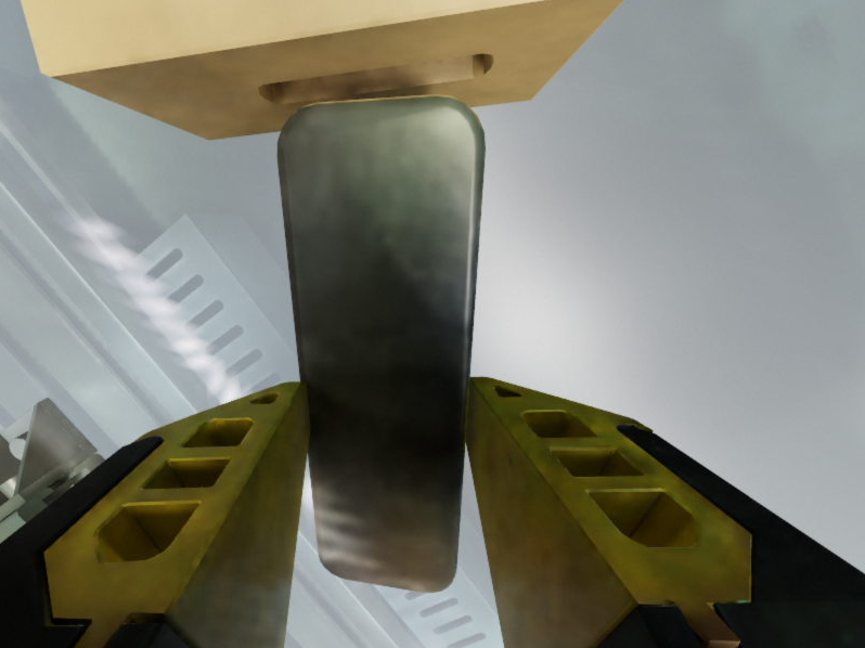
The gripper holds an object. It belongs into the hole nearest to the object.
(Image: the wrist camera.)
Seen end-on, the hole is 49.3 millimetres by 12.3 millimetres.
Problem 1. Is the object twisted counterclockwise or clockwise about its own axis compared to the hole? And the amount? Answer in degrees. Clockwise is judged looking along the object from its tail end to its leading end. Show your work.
Across its leading end, its midline runs from (296, 104) to (462, 93)
Matched to the hole, that would run from (294, 103) to (461, 95)
So it's rolled about 5° counterclockwise
Answer: 5 deg counterclockwise
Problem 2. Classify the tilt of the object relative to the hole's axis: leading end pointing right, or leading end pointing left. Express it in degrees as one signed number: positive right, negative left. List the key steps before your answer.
Leading end at (376, 99)
50 mm back along its center line: (380, 331)
If it were straight, that would be at (394, 336)
The difference has a component of 14.1 px left
At about 4.15 px/mm, that's 14.1 / 4.15 = 3.4 mm
Its tail end leans asin(3.4 / 50) = 4° that way, so its leading end points right
Answer: +4
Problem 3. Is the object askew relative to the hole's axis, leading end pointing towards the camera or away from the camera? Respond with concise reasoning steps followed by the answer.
If it were straight, the object would be seen about 73° from end-on
It's seen about 78° from end-on
Its tail end leans 78 - 73 = 5° away from the camera, so its leading end points towards the camera
Answer: towards
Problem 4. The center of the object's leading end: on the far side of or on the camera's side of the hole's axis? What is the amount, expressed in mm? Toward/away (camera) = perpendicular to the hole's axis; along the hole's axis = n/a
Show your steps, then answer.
Leading end at (376, 99), hole at (372, 81)
Gap along the axis ≈ 5.1 mm
Pushed straight in, it lands at (373, 70)
Its miss has a component of 10.6 px towards the camera
Scale that way ≈ 1.96 px/mm
Offset = 10.6 / 1.96 = 5.4 mm
Answer: 5.4 mm to the camera's side
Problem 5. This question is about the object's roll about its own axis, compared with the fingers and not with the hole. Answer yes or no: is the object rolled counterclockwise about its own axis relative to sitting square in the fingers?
yes
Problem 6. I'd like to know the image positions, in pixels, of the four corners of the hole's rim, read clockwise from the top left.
(249, 86), (499, 51), (486, 76), (272, 105)
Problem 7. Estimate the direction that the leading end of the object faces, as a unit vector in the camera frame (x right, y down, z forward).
[-0.02, -0.94, -0.33]
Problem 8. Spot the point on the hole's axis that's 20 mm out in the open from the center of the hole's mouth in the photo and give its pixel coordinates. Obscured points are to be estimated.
(381, 181)
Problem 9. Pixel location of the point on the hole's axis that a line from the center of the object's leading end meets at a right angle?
(375, 108)
